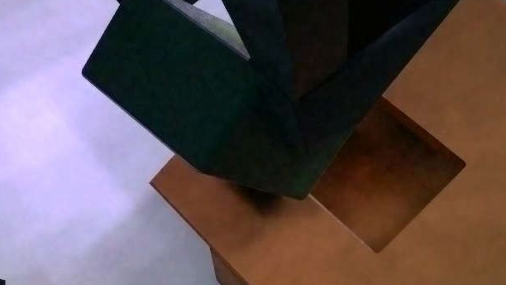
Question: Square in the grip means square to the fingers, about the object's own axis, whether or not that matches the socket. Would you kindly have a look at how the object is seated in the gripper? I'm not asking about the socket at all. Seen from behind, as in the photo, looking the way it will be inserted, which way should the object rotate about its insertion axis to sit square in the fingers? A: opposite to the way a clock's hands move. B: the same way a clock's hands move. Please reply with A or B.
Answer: B
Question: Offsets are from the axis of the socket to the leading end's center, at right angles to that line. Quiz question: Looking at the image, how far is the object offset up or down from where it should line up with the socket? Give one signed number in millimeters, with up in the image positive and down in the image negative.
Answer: +6 mm
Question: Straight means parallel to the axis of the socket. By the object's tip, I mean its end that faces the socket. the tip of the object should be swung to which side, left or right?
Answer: left
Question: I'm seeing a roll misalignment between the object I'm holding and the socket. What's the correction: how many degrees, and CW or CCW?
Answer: 3.7° CW
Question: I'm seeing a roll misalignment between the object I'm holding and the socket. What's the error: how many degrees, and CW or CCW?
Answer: 3.7° CCW
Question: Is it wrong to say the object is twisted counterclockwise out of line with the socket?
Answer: No
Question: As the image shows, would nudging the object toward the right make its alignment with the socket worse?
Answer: No
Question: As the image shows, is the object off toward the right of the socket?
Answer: No
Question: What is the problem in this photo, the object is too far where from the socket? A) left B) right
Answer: A
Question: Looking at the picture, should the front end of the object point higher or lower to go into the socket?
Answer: lower
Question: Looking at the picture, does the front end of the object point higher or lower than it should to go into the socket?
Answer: higher
